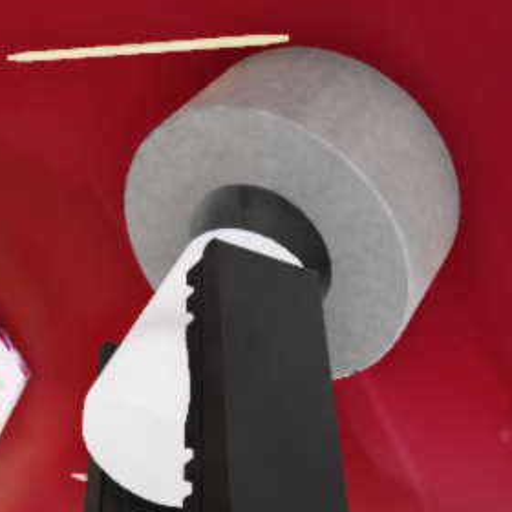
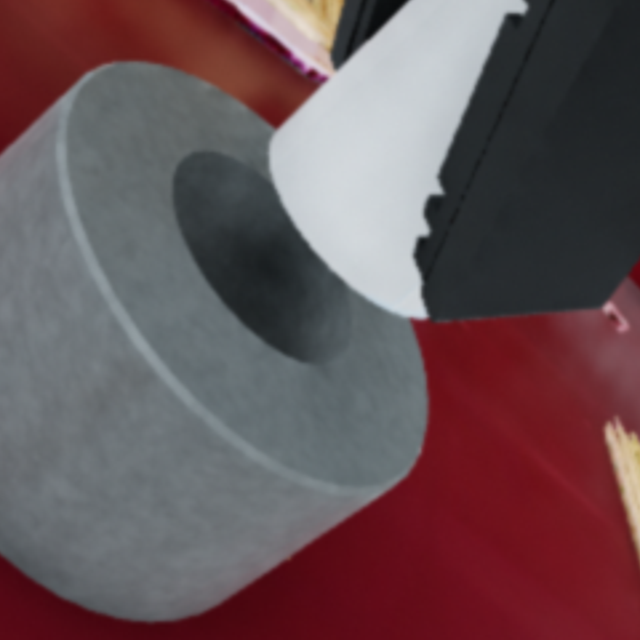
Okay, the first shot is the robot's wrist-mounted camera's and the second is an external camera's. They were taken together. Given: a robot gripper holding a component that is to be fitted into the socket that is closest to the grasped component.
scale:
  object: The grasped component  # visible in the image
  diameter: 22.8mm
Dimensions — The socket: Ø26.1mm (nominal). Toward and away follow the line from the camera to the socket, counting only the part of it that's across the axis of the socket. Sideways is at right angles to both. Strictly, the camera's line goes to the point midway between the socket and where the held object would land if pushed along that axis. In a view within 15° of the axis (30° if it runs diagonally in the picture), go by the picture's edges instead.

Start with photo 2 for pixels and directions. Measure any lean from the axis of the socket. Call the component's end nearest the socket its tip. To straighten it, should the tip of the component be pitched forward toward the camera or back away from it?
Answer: The tip should be pitched forward toward the camera.
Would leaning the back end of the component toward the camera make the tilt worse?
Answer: Yes
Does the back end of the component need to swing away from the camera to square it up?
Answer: Yes
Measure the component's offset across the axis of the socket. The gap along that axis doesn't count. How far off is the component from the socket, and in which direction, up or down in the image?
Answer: 3.0 mm down
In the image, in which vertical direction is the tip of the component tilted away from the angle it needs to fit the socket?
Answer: Down
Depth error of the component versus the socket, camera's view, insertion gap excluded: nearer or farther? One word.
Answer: nearer
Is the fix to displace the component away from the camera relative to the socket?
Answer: Yes
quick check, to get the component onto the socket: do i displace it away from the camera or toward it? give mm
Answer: away from the camera, 5.3 mm
